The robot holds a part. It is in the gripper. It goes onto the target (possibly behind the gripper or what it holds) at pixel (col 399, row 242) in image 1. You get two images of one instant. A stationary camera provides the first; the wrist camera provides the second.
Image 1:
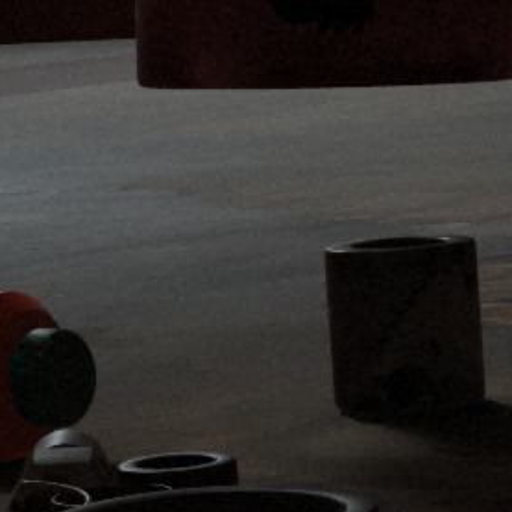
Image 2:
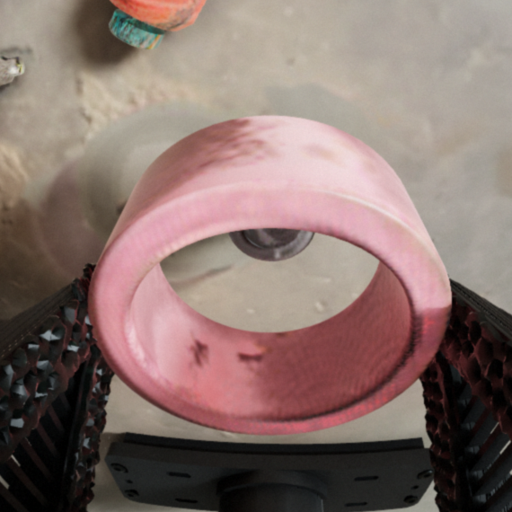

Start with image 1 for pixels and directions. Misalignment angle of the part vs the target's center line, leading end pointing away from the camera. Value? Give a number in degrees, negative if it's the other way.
-1.2

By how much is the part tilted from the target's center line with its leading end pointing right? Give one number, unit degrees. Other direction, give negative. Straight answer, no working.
-2.7

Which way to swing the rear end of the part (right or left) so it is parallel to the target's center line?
left

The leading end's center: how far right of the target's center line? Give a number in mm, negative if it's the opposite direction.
-10.3

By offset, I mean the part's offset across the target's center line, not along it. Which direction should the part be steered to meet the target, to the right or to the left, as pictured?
It should be steered to the right.

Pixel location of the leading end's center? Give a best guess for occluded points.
[331, 82]

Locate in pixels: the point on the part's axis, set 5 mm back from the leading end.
[330, 54]

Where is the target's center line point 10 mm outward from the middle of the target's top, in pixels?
[395, 187]

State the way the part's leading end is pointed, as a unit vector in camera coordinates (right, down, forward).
[0.02, 0.99, 0.11]

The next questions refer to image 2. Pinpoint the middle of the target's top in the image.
[271, 225]

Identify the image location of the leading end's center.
[269, 253]

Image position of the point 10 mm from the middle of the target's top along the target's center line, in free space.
[270, 244]

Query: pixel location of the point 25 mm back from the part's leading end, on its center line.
[269, 331]

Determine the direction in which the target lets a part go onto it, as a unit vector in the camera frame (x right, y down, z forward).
[0.05, -0.40, 0.91]

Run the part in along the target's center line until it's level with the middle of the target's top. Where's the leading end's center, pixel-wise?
[271, 195]

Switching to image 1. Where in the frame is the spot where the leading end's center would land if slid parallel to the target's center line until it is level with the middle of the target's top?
[342, 246]

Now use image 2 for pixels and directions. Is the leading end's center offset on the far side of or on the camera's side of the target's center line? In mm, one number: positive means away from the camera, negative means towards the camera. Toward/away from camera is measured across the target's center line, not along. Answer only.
-10.4

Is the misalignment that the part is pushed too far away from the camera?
No
